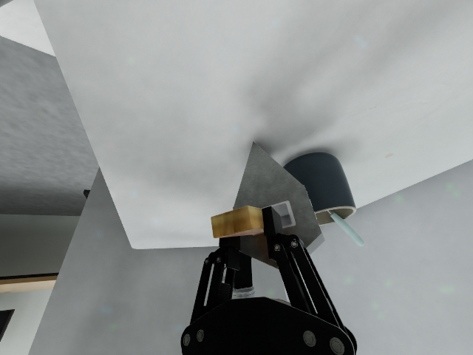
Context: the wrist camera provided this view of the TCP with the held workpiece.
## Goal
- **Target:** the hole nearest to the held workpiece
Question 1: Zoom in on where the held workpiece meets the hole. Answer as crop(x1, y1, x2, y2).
crop(180, 170, 290, 280)
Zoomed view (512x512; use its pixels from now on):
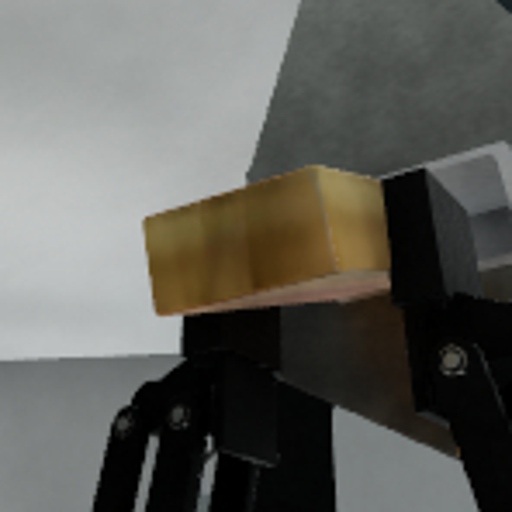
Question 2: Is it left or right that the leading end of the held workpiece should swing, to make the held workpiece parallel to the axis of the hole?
left
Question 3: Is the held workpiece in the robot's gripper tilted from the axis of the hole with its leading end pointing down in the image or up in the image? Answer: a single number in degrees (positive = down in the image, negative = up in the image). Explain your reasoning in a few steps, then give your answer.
Leading end at (390, 248)
50 mm back along its center line: (265, 243)
If it were straight, that would be at (275, 174)
The difference has a component of 65.5 px down in the image
At about 6.74 px/mm, that's 65.5 / 6.74 = 9.7 mm
Its rear end leans asin(9.7 / 50) = 11° that way, so its leading end points up in the image
Answer: -11
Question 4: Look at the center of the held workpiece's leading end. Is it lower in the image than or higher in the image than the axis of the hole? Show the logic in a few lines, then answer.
Leading end at (390, 248), hole at (421, 222)
Gap along the axis ≈ 3.4 mm
Pushed straight in, it lands at (396, 252)
Its miss has a component of 26.0 px down in the image
Scale that way ≈ 5.02 px/mm
Offset = 26.0 / 5.02 = 5.2 mm
Answer: lower
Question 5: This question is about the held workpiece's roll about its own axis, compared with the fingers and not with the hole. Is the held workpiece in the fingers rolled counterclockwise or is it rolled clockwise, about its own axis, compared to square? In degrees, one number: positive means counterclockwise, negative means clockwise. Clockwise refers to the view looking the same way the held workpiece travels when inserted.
0
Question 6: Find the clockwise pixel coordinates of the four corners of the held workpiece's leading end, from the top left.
(316, 230), (451, 193), (472, 268), (332, 300)
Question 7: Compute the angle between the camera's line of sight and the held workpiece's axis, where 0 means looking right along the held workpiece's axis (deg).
21
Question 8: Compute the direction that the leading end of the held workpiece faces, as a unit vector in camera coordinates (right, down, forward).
[0.49, 0.24, 0.84]
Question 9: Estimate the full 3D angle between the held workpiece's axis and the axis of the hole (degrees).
12
